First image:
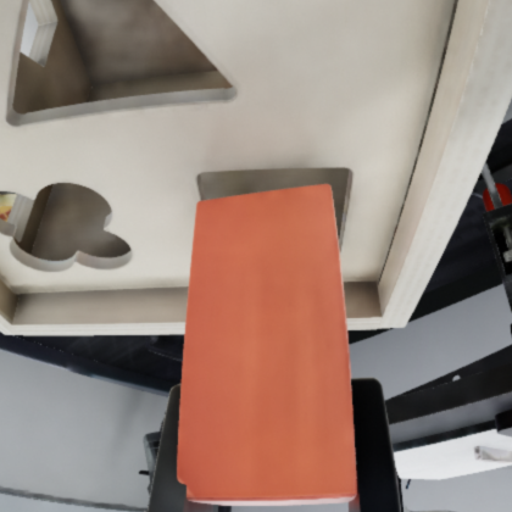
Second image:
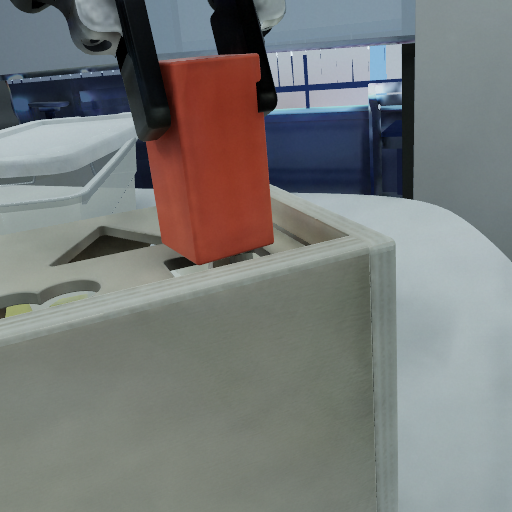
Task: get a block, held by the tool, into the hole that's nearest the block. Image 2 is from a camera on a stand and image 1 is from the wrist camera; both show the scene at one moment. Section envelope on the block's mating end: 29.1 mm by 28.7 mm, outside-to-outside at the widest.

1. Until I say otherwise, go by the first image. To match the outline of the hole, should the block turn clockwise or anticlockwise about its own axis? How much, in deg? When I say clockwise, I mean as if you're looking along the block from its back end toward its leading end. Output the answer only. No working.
9 deg clockwise

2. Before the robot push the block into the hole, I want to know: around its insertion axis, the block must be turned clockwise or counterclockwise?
Clockwise

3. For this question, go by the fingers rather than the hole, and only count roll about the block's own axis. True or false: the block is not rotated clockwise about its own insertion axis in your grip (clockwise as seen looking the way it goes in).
True

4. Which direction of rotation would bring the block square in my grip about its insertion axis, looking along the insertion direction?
Clockwise

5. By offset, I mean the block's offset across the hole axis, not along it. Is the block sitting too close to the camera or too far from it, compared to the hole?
Too close

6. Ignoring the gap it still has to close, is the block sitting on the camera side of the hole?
Yes
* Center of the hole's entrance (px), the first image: (276, 218)
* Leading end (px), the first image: (274, 229)
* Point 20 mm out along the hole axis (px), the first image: (277, 288)
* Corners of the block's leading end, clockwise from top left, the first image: (195, 199), (330, 180), (340, 255), (231, 268)
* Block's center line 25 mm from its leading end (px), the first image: (277, 328)
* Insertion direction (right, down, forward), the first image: [0.00, -0.89, 0.46]
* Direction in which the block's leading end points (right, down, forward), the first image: [-0.01, -0.89, 0.45]
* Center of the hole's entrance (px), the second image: (224, 265)
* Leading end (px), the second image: (216, 244)
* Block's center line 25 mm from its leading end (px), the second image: (208, 172)
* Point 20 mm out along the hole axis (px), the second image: (217, 208)
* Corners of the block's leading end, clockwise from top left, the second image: (161, 244), (232, 225), (275, 244), (198, 267)
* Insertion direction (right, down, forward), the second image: [0.10, 0.93, 0.35]
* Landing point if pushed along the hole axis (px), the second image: (219, 261)
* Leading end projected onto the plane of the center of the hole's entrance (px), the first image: (274, 207)
